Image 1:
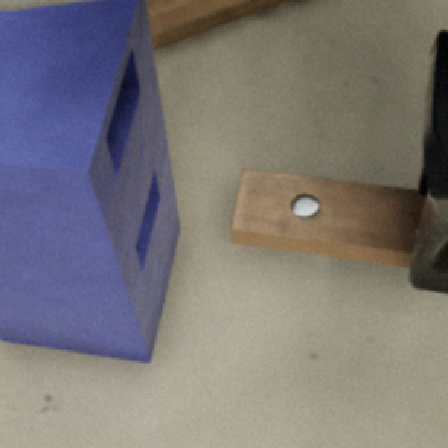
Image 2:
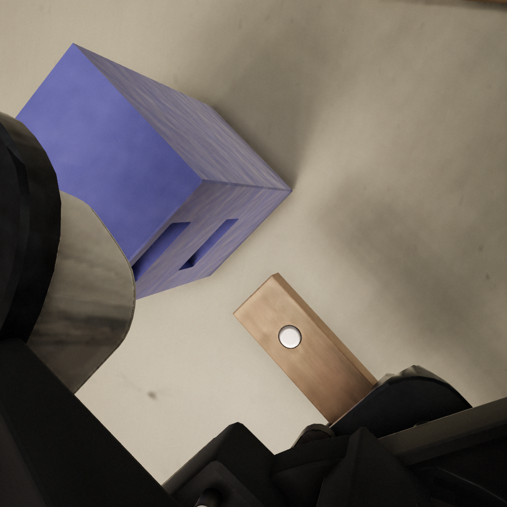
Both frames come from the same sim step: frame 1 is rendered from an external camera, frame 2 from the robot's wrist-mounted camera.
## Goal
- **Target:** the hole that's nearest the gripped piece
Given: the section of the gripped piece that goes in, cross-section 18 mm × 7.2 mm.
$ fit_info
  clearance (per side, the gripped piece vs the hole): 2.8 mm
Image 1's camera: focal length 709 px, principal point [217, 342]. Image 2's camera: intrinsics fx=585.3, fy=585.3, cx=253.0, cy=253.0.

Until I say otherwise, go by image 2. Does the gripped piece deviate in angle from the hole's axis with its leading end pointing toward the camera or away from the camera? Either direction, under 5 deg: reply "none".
none
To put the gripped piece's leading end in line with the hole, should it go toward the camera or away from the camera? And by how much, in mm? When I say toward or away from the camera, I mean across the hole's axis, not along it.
away, 8 mm
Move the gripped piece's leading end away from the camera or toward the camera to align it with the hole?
away
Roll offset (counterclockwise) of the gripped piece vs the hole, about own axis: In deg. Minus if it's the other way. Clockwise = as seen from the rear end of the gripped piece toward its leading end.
1
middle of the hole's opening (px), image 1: [148, 221]
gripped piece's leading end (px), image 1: [236, 205]
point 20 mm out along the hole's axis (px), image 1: [224, 231]
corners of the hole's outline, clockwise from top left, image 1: [154, 169], [160, 197], [142, 272], [135, 247]
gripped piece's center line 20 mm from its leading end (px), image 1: [316, 215]
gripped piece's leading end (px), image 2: [255, 292]
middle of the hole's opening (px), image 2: [208, 244]
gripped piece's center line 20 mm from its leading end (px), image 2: [299, 341]
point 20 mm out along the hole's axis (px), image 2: [250, 289]
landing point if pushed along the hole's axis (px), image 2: [205, 239]
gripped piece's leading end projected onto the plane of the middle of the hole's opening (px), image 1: [146, 194]
